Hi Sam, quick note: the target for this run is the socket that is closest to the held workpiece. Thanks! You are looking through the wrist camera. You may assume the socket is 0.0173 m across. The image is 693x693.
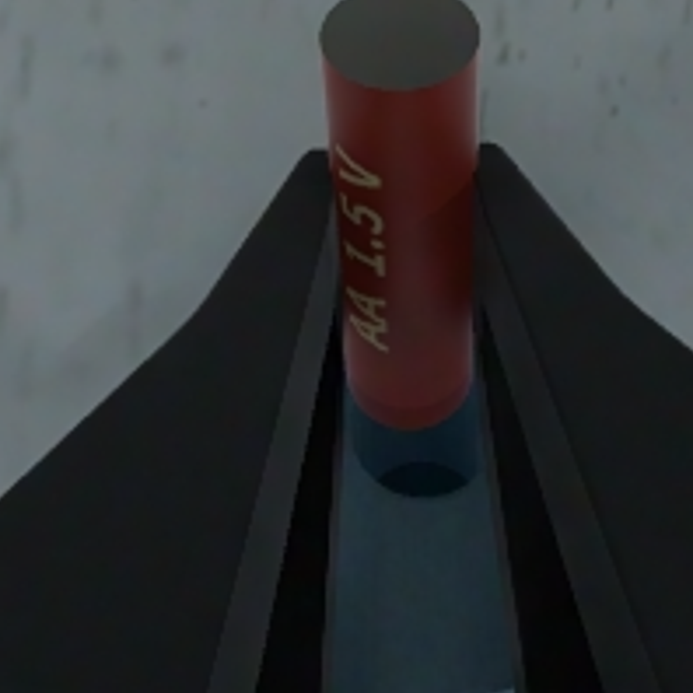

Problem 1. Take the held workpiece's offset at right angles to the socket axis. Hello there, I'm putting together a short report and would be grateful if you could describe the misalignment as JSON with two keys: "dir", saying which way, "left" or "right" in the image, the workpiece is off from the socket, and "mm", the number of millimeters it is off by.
{"dir": "left", "mm": 1.4}
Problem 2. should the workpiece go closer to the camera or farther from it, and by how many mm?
farther from the camera, 4.0 mm
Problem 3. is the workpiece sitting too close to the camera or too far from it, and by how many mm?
too close to the camera, 4.0 mm
